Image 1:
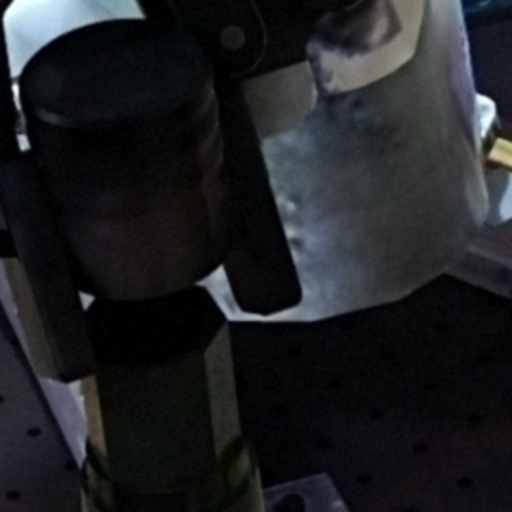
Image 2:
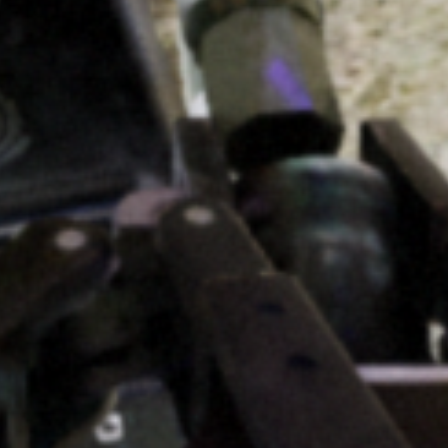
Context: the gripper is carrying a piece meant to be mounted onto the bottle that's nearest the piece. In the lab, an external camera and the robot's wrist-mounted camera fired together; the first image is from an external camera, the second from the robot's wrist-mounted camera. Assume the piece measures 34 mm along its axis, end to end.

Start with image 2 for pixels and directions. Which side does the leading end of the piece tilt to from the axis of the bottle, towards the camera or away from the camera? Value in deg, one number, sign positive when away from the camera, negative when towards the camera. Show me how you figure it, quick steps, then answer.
If it were straight, the piece would be seen about 62° from end-on
It's seen about 61° from end-on
Its back end leans 62 - 61 = 1° towards the camera, so its leading end points away from the camera
Answer: +1
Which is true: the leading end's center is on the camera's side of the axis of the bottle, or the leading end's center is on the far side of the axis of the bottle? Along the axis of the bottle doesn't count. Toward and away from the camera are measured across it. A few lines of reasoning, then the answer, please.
Image 2: leading end at (303, 203), bottle at (278, 148)
Image 1: leading end at (142, 242), bottle at (149, 323)
Let g be the gap along the axis, d the offset away from image 2's camera, and s the offset to the right in image 2
s ≈ 2.2 mm
In image 2 it looks 10.3 mm out along the axis: 0.85 g + 0.53 d = 10.3
In image 1 it looks 13.3 mm out along the axis: 0.8 g - 0.52 d + 0.3 s = 13.3
Solving: g = 13.9 mm, d = -2.9 mm
Answer: camera's side
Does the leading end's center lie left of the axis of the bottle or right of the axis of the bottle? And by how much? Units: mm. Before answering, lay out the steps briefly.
Leading end at (303, 203), bottle at (278, 148)
Gap along the axis ≈ 14.0 mm
Pushed straight on, it lands at (288, 138)
Its miss has a component of 11.8 px right
Scale that way ≈ 5.36 px/mm
Offset = 11.8 / 5.36 = 2.2 mm
Answer: 2.2 mm right
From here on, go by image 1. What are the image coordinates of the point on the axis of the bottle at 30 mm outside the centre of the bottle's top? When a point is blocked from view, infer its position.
(130, 174)
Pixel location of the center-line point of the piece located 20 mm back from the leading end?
(125, 142)
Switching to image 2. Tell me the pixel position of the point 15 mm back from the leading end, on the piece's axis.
(317, 284)
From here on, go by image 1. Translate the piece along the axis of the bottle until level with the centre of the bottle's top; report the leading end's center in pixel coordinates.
(151, 310)
